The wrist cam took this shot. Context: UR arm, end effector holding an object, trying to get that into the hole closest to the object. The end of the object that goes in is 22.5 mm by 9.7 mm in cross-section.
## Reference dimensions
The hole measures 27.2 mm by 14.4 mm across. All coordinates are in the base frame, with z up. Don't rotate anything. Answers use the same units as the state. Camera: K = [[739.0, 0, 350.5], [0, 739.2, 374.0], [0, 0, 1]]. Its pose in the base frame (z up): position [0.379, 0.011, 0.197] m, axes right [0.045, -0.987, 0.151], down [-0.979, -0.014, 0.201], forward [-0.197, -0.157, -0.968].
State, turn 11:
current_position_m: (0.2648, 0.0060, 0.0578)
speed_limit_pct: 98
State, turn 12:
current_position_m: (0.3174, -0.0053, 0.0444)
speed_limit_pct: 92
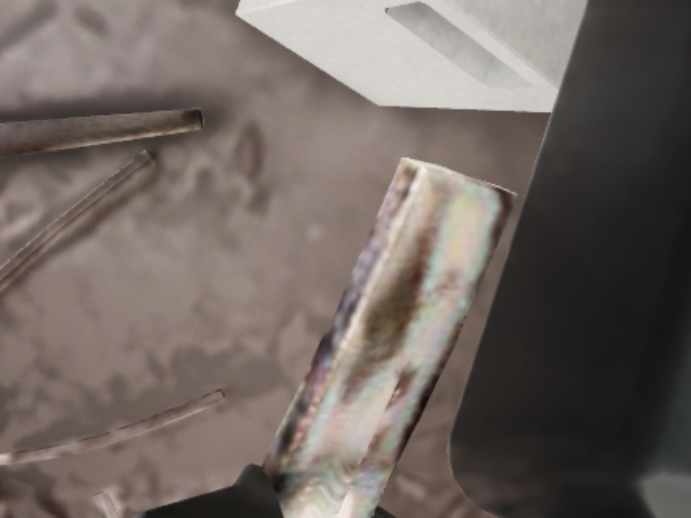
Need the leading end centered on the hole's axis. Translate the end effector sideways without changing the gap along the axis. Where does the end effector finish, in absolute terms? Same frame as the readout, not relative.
(0.3212, 0.0039, 0.0441)
